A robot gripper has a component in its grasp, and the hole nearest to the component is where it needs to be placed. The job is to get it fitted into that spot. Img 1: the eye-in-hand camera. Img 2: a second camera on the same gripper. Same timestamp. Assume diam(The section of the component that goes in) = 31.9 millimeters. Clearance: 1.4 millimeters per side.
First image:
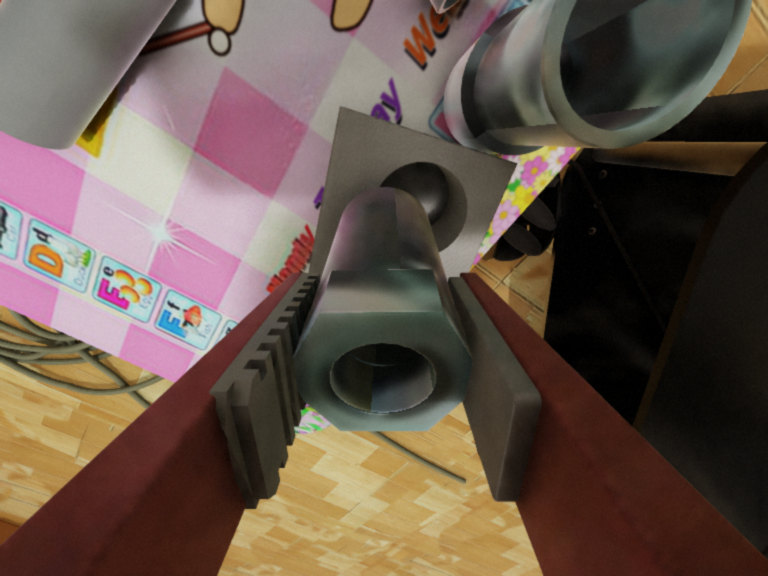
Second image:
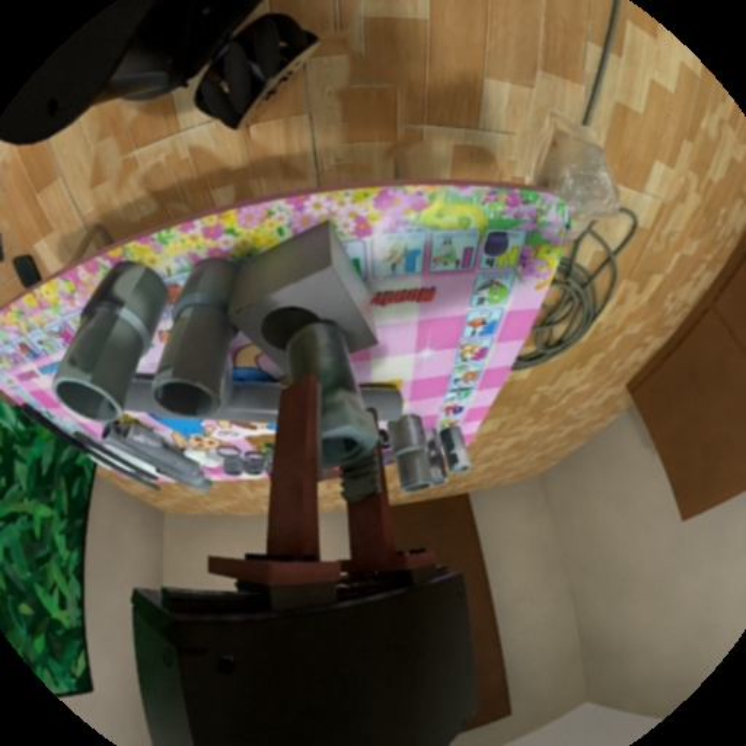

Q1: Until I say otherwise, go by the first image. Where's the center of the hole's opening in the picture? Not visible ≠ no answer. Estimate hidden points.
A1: (419, 213)
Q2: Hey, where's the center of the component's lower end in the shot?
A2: (384, 232)
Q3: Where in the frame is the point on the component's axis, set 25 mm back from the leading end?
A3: (384, 269)
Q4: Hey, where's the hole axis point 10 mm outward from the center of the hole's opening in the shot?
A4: (422, 219)
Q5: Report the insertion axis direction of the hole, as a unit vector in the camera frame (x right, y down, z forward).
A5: [0.01, -0.44, 0.90]
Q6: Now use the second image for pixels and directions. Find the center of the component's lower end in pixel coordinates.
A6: (315, 346)
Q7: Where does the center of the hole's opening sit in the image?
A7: (292, 330)
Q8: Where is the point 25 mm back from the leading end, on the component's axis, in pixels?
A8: (322, 380)
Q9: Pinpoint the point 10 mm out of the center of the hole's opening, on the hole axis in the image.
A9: (291, 344)
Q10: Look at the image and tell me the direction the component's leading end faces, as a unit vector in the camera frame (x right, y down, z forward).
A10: [-0.25, -0.73, 0.64]
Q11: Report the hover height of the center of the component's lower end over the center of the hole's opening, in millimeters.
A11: 7.3
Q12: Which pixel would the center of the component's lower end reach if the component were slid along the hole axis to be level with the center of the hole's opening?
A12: (315, 336)
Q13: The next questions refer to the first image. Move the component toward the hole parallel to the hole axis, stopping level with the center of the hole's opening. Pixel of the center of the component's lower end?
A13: (384, 227)
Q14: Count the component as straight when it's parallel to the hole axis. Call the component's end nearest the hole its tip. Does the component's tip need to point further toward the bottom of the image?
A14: Yes
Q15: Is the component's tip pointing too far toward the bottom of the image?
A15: No
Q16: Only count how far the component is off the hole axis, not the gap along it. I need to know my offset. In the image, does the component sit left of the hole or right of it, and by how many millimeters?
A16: Left of it, 12.8 mm
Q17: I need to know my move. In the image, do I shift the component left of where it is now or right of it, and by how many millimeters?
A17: Right of it, 12.8 mm
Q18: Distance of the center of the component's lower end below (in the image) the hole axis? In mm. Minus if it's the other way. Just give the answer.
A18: +5.4
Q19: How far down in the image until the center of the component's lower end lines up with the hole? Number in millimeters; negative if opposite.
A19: -5.4
